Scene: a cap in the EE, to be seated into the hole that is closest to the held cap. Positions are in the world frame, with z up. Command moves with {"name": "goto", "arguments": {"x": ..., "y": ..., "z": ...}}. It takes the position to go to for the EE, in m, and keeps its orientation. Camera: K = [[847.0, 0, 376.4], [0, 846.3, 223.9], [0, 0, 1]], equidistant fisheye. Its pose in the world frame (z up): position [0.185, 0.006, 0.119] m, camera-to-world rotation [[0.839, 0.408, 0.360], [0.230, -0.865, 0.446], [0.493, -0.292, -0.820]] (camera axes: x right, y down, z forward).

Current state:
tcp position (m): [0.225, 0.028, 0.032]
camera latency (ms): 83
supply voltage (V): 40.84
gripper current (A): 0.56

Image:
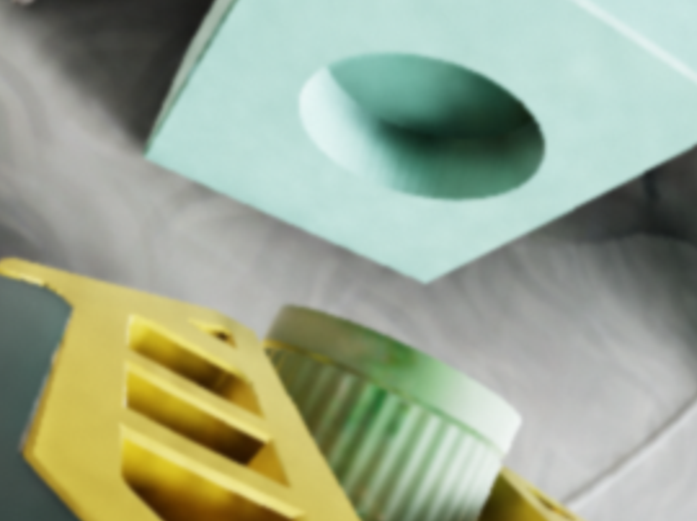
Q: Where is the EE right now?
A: [0.225, 0.028, 0.032]
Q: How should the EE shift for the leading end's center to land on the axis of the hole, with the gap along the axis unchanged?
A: {"name": "goto", "arguments": {"x": 0.221, "y": 0.028, "z": 0.032}}
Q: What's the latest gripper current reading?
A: 0.56 A
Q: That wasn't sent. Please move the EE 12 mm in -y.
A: {"name": "goto", "arguments": {"x": 0.225, "y": 0.016, "z": 0.032}}
